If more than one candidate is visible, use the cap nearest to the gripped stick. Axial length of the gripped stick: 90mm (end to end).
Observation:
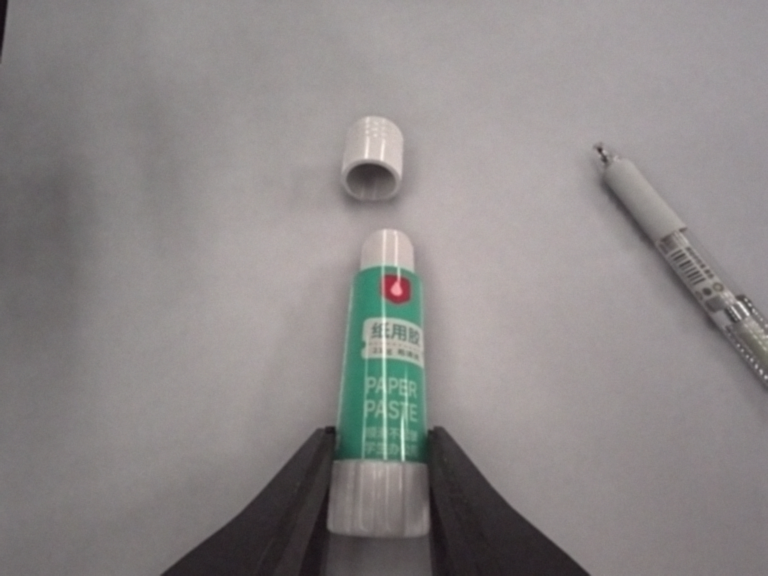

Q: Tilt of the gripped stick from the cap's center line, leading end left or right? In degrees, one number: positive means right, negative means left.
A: -1
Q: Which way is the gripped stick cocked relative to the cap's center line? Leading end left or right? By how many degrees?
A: Left, 1°
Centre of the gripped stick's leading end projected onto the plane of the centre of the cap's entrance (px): [391, 187]
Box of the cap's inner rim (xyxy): [346, 163, 396, 199]
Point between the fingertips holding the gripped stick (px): [380, 445]
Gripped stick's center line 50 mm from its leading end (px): [383, 370]
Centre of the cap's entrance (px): [371, 182]
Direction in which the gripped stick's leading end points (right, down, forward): [0.03, -0.85, 0.53]
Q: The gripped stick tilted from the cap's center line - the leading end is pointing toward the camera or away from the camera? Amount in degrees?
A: Away, 6°
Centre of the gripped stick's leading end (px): [388, 244]
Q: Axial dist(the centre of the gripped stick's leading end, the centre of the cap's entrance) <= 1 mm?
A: No
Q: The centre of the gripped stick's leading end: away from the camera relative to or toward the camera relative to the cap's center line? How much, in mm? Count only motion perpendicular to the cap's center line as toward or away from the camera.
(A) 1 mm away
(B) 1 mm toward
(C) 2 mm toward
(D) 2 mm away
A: D
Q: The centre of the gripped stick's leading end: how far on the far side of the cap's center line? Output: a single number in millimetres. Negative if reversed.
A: 2
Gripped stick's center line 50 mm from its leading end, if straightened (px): [380, 375]
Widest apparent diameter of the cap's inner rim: 50 px
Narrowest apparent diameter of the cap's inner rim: 36 px
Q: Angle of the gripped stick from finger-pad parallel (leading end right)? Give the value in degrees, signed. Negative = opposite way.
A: 1
